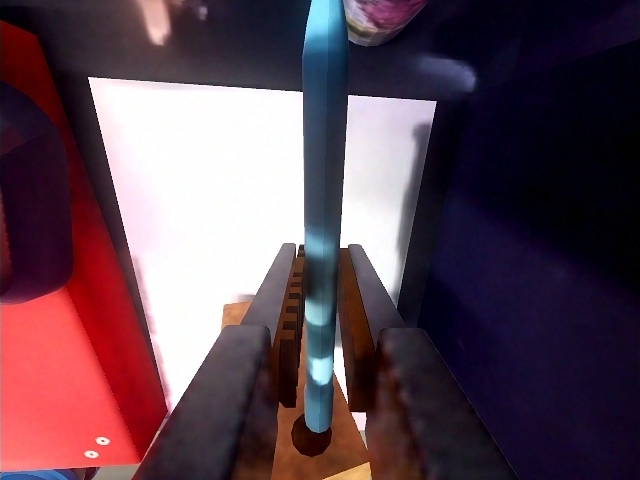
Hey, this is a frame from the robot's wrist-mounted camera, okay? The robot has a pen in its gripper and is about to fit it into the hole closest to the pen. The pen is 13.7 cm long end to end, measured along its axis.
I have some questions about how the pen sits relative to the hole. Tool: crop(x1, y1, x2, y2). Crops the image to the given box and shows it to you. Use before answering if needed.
crop(230, 320, 390, 480)
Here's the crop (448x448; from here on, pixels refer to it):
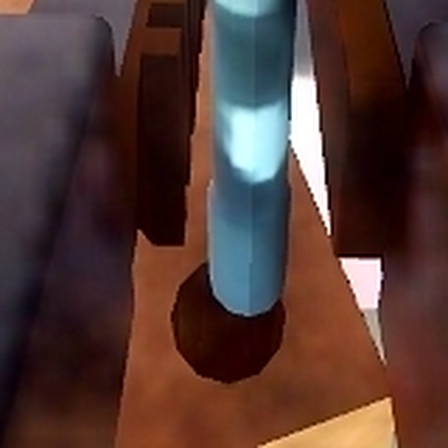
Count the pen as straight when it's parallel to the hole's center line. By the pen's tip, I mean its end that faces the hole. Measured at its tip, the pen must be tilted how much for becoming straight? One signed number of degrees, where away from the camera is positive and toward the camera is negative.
-3°
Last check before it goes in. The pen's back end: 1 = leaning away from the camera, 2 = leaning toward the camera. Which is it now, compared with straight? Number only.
2
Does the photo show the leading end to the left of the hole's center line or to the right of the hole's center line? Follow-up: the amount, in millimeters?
Right, 3 mm
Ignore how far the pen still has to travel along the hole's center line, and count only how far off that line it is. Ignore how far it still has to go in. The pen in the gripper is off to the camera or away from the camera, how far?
Away from the camera, 2 mm.
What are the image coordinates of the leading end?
(247, 278)
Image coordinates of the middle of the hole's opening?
(228, 314)
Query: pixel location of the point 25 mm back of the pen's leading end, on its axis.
(250, 159)
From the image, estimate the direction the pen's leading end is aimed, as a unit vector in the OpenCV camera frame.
[-0.02, 0.92, 0.40]
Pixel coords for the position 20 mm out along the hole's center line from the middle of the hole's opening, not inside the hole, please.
(231, 216)
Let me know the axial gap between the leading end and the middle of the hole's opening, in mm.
4 mm
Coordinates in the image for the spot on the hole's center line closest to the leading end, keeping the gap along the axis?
(229, 295)
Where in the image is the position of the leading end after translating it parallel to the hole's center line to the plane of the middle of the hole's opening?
(246, 298)
